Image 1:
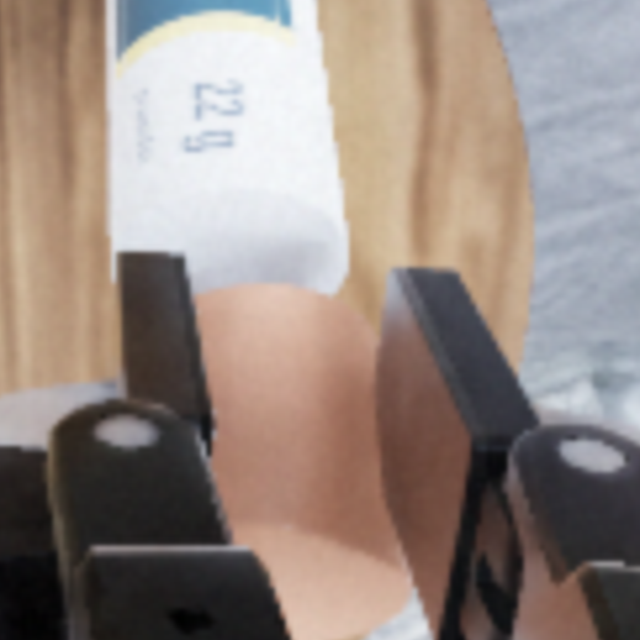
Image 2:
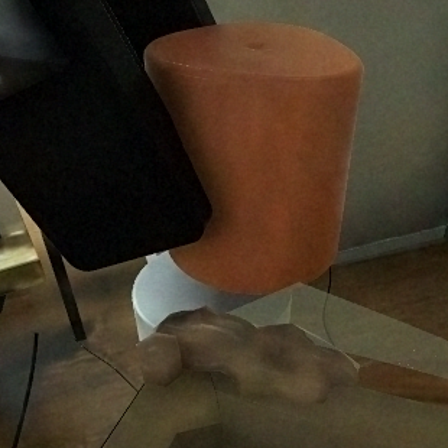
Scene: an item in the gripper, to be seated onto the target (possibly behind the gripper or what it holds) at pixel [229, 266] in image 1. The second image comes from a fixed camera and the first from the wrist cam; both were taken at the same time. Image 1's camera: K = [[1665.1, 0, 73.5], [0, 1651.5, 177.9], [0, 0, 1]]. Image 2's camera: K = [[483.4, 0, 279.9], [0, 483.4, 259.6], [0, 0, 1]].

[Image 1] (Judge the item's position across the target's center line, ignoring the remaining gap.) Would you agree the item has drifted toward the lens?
No
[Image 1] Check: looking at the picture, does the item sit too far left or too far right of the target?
Too far right
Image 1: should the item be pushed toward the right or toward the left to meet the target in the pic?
toward the left
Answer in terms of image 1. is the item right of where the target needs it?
yes
